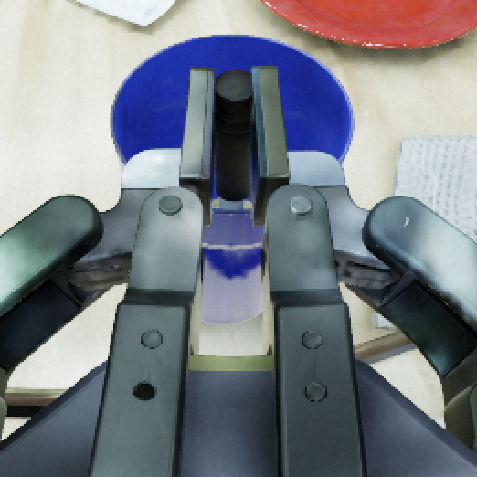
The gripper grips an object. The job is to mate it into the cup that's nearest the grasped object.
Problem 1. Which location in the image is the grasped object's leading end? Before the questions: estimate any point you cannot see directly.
(234, 186)
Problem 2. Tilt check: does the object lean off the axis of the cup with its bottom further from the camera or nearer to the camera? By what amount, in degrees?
1° further
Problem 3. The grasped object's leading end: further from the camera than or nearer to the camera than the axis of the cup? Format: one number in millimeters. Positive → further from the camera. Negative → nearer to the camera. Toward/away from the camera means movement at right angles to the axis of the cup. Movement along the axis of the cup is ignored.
-33.6
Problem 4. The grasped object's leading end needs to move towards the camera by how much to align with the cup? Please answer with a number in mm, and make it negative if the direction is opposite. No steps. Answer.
-33.6
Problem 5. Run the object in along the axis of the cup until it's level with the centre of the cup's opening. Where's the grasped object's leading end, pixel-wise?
(233, 187)
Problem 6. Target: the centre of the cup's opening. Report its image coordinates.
(232, 110)
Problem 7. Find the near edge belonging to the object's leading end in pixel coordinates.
(233, 201)
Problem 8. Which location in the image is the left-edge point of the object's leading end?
(214, 185)
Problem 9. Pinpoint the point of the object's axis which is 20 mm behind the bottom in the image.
(234, 149)
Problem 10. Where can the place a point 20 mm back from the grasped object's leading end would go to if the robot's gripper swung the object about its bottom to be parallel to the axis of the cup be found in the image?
(236, 148)
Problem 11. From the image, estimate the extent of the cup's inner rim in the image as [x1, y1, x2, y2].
[113, 36, 350, 208]
